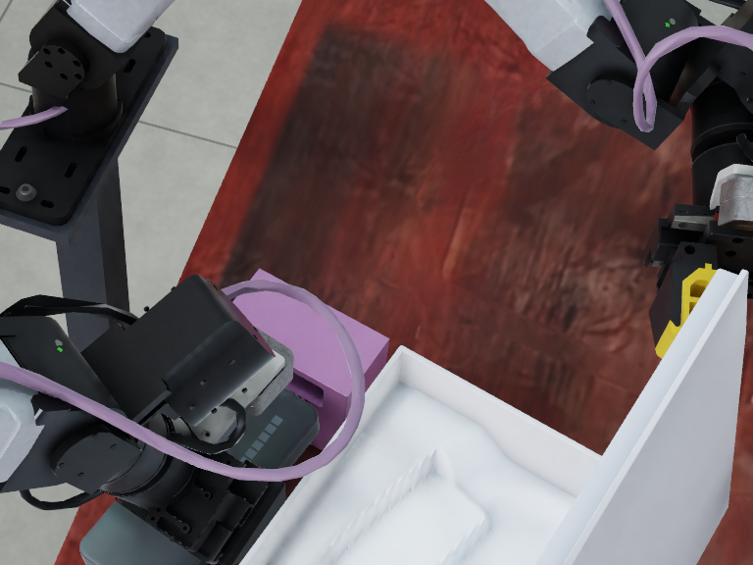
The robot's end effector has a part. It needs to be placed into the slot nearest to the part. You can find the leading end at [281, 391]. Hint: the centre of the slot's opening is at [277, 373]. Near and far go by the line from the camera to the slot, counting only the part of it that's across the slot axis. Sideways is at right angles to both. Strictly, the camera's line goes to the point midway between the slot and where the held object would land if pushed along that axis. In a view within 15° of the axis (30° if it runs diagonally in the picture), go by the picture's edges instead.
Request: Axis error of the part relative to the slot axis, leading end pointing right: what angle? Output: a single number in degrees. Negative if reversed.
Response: 3
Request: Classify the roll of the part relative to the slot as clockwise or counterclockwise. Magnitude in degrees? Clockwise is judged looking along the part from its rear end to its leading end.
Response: Counterclockwise, 3 degrees
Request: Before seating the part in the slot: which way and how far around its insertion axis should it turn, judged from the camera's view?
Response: clockwise 3°
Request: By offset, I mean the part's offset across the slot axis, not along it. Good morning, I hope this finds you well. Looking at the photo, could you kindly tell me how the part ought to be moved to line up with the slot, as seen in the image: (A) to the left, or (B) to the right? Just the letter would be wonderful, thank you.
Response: A
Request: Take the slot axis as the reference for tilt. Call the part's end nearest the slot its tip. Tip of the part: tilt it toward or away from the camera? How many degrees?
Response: Away, 8°
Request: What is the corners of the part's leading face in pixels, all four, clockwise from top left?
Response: [243, 359], [318, 408], [320, 423], [246, 374]
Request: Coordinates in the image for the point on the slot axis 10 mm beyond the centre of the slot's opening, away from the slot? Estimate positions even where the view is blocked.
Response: [269, 384]
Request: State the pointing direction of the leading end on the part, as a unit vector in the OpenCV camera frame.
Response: [0.59, -0.71, 0.39]
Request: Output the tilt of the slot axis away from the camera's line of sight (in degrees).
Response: 63 degrees
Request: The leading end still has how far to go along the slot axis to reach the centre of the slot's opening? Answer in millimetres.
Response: 7.2 mm
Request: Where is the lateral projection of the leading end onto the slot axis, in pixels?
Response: [271, 381]
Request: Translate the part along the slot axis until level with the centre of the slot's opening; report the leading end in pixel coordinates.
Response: [287, 383]
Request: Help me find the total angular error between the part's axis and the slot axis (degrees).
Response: 9 degrees
